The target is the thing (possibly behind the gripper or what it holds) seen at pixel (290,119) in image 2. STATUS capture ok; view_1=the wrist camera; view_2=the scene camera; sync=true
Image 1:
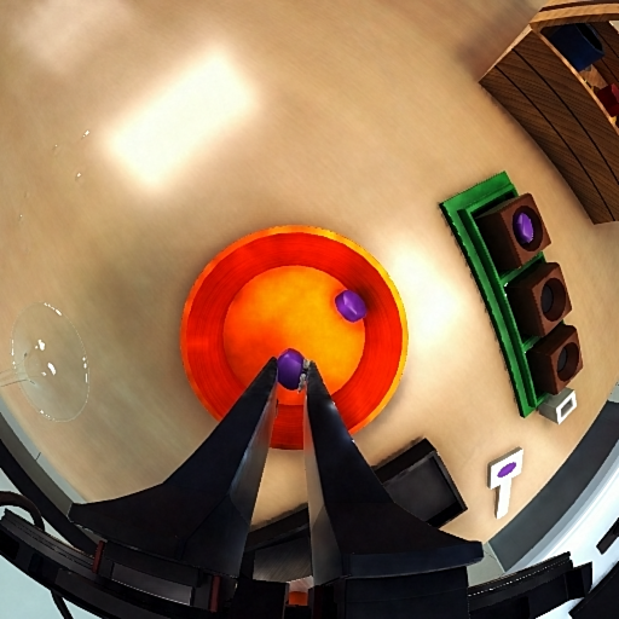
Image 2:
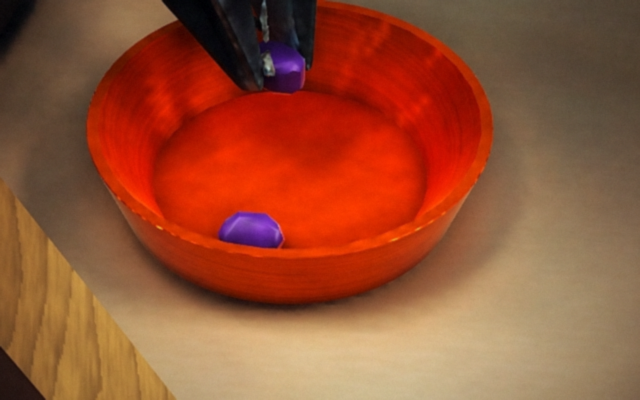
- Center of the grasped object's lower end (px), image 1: (292, 365)
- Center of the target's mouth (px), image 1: (295, 345)
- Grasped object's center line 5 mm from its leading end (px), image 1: (291, 369)
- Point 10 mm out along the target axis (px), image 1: (295, 351)
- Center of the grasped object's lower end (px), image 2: (276, 83)
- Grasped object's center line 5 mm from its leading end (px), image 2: (276, 65)
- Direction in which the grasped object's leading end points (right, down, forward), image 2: [-0.04, 0.80, 0.60]
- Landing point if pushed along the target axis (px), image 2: (276, 103)
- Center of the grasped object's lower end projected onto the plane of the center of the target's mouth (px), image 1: (291, 361)

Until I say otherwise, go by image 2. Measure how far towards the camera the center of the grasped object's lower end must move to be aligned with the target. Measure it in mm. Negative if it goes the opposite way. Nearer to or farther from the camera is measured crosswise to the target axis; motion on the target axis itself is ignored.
6

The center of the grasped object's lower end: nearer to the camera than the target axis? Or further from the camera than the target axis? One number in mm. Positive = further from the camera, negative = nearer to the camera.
6

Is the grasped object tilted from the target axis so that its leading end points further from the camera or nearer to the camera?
Nearer

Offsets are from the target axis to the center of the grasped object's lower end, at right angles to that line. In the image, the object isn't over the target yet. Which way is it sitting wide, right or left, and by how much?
Left, 3 mm

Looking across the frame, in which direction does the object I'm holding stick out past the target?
To the left.
